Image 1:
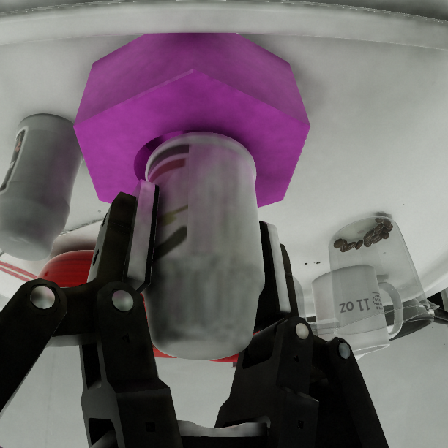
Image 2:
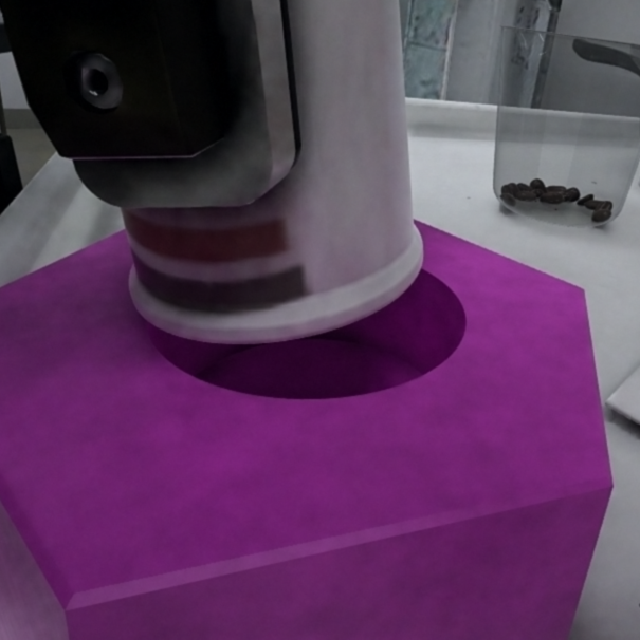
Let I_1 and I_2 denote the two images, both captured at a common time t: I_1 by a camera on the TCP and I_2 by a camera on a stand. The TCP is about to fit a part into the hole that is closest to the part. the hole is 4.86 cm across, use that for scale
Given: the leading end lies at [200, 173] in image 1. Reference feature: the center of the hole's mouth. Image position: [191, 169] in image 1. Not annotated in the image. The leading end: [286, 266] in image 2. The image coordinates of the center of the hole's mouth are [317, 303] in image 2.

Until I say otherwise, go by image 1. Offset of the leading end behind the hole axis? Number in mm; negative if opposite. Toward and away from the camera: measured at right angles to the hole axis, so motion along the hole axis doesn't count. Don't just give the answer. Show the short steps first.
Image 1: leading end at [200, 173], hole at [191, 169]
Image 2: leading end at [286, 266], hole at [317, 303]
Let g be the gap along the axis, d the offset away from image 1's camera, and s the offset to the right in image 1
s ≈ 3.6 mm
In image 1 it looks 1.5 mm out along the axis: 0.8 g + 0.6 d - 0.01 s = 1.5
In image 2 it looks -5.1 mm across the axis (right is positive): 0.98 d - 0.2 s = -5.1
Solving: g = 5.3 mm, d = -4.5 mm
Answer: -4.5
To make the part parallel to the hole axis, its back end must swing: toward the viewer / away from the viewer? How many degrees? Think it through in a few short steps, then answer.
Leading end at [200, 173]
50 mm back along its center line: [201, 286]
If it were straight, that would be at [203, 295]
The difference has a component of 7.1 px toward the viewer
At about 0.92 px/mm, that's 7.1 / 0.92 = 7.7 mm
Its back end leans asin(7.7 / 50) = 9° that way, so its leading end points away from the viewer
Answer: away, 9°
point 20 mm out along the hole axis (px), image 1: [192, 211]
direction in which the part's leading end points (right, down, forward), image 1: [0.03, -0.64, 0.77]
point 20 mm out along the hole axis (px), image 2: [323, 185]
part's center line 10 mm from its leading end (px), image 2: [278, 208]
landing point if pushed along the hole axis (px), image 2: [286, 295]
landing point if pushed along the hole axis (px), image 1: [200, 163]
